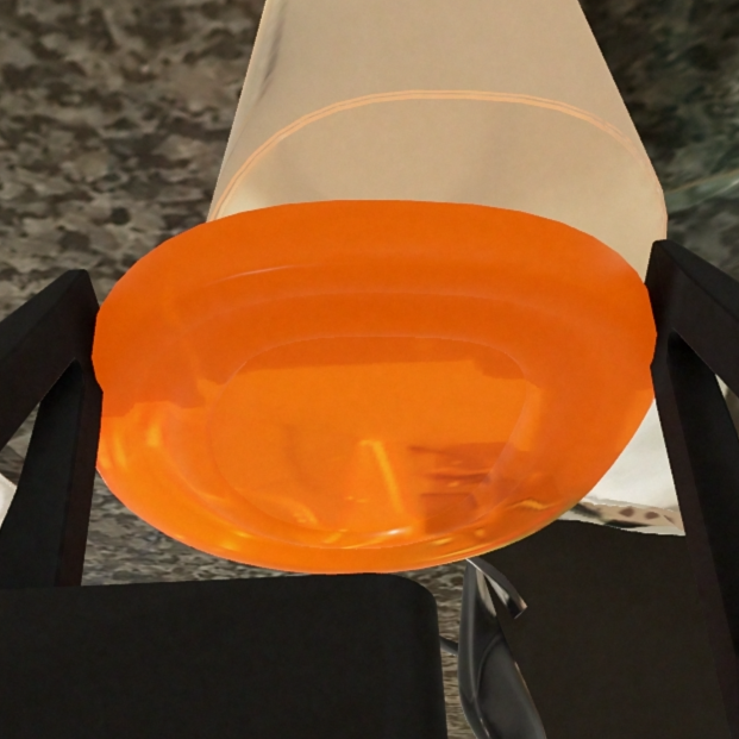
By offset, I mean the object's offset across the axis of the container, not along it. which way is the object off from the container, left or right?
left
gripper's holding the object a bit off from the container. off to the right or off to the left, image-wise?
to the left
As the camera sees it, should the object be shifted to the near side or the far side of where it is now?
the near side
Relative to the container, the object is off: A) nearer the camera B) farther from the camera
B
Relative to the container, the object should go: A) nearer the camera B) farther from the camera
A
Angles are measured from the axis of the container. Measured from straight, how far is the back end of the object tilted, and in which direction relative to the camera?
9°, away from the camera
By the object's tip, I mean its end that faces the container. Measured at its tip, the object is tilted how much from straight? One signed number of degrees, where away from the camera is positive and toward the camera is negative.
-9°
